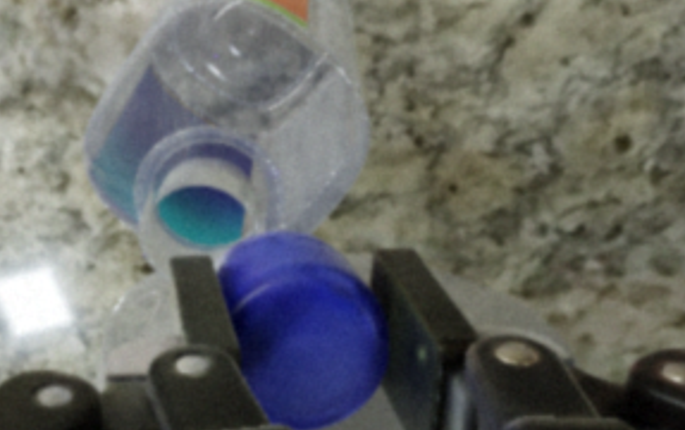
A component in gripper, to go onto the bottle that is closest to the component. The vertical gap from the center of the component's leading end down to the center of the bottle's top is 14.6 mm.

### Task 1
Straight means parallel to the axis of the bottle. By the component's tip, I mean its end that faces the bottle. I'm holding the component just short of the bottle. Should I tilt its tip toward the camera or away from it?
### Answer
Toward the camera.
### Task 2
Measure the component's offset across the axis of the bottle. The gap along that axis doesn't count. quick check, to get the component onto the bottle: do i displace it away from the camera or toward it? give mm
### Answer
toward the camera, 6 mm
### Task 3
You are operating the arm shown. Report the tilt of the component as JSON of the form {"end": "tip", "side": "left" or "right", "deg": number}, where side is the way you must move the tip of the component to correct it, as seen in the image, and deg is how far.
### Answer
{"end": "tip", "side": "right", "deg": 10}
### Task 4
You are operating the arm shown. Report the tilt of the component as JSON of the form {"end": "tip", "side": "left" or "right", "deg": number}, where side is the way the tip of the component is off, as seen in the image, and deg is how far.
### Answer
{"end": "tip", "side": "left", "deg": 10}
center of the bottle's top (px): [200, 235]
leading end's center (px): [278, 309]
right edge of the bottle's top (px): [263, 245]
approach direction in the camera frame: [0.19, -0.45, 0.88]
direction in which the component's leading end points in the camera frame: [-0.01, -0.27, 0.96]
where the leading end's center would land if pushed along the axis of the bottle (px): [281, 273]
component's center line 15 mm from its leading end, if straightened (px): [276, 352]
